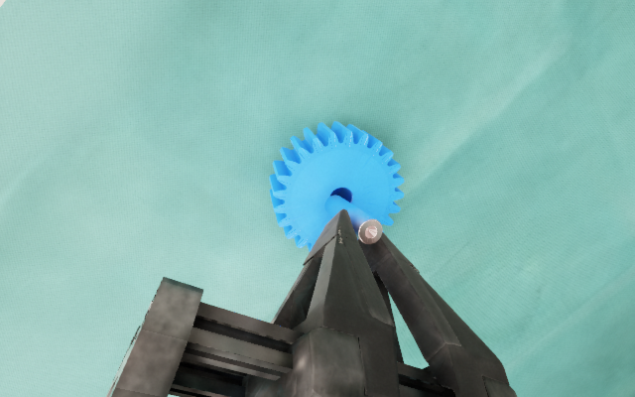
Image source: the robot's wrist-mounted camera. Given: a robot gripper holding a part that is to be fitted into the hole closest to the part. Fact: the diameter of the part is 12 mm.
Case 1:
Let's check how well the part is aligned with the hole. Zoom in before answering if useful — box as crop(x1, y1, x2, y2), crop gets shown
crop(270, 170, 370, 270)
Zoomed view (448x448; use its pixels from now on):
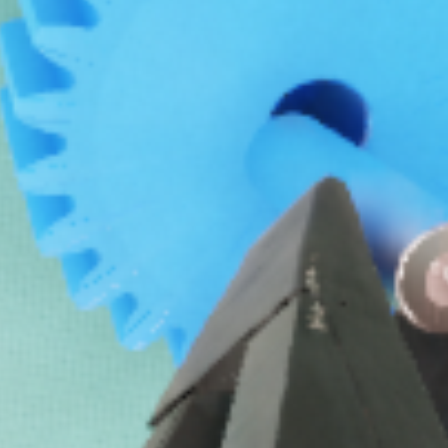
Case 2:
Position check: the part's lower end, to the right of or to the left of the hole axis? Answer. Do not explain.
left
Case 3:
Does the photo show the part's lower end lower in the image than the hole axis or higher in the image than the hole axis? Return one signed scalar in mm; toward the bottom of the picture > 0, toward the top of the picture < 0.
0.9
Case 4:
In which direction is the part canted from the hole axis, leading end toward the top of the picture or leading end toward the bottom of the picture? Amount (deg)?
9° down
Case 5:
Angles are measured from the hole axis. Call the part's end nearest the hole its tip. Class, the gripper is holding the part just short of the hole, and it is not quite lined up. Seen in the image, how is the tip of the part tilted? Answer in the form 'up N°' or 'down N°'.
down 9°
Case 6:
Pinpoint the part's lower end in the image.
[288, 157]
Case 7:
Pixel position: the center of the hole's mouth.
[319, 129]
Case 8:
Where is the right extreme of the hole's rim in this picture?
[368, 125]
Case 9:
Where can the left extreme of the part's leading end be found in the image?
[243, 162]
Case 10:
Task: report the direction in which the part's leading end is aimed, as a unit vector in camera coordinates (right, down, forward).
[-0.28, -0.23, 0.93]
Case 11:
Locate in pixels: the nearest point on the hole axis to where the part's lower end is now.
[332, 148]
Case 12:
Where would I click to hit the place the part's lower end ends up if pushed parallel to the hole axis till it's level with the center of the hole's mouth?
[276, 139]
